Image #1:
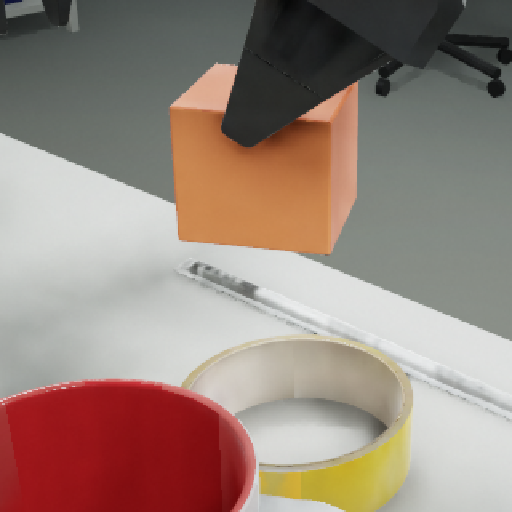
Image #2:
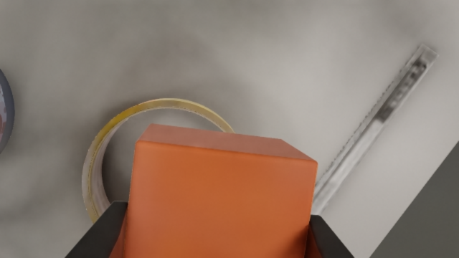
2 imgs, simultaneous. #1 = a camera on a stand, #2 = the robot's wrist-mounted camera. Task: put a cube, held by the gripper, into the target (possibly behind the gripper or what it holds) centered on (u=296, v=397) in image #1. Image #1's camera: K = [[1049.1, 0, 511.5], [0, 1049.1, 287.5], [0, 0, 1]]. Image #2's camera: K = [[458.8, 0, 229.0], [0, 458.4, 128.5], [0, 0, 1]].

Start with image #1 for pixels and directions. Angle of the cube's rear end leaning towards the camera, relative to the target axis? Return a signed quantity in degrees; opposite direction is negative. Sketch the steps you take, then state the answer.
Leading end at (272, 218)
20 mm back along its center line: (271, 167)
If it were straight, that would be at (271, 167)
The difference has a component of 0.3 px away from the camera
At about 1.12 px/mm, that's 0.3 / 1.12 = 0.3 mm
Its rear end leans asin(0.3 / 20) = 1° that way, so its leading end points towards the camera
Final answer: -1
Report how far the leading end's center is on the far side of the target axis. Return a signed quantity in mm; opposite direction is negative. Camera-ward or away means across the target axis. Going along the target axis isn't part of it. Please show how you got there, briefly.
Image #1: leading end at (272, 218), target at (296, 397)
Image #2: leading end at (208, 199), target at (169, 184)
Let g be the gap along the axis, d the offset away from image #1's camera, and s the offset to the right in image #1
s ≈ -7.5 mm
In image #1 it looks 64.2 mm out along the axis: 0.82 g + 0.58 d + 0.01 s = 64.2
In image #2 it looks 15.4 mm across the axis (right is positive): 0.95 d + 0.32 s = 15.4
Solving: g = 65.1 mm, d = 18.7 mm
Final answer: 18.7
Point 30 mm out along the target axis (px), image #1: (295, 329)
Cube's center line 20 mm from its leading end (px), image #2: (211, 214)
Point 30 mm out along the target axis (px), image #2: (166, 200)
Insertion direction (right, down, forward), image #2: [-0.08, -0.11, 0.99]
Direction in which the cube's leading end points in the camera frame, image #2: [-0.10, -0.11, 0.99]
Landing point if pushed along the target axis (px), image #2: (203, 165)
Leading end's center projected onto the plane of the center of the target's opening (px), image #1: (275, 370)
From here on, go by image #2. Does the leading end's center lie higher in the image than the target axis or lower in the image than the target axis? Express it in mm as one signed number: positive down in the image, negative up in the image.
-9.6
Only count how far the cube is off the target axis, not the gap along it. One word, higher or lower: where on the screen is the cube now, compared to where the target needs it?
higher
